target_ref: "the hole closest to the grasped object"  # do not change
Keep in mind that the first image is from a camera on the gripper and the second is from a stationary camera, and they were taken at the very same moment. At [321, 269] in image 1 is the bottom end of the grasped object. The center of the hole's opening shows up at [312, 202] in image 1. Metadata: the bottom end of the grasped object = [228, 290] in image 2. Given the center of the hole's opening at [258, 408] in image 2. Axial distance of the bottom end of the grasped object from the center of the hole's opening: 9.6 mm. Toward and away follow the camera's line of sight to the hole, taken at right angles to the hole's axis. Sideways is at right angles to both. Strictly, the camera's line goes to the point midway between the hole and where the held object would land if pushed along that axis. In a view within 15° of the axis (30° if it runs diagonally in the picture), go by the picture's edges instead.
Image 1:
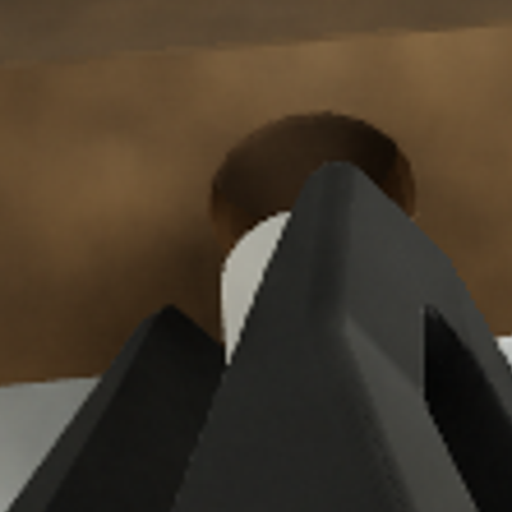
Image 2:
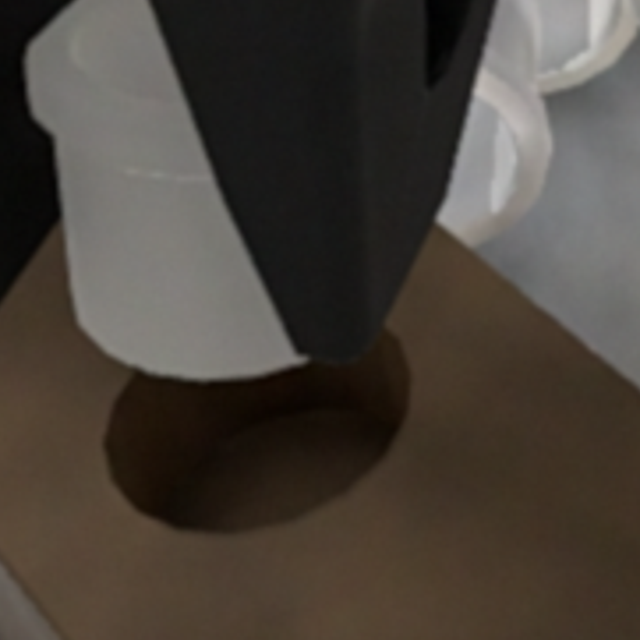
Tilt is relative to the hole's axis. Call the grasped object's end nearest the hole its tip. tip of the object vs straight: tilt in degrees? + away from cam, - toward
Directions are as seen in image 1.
-13°

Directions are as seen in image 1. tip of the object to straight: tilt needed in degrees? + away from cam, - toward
+13°
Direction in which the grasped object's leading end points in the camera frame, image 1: [-0.14, -0.66, 0.74]
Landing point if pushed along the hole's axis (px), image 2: [266, 408]
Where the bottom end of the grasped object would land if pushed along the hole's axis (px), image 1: [309, 205]

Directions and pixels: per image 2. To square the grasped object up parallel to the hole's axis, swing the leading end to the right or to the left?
Right

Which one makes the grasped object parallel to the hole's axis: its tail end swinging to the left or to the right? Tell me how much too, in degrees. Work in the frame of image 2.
Left, 12°
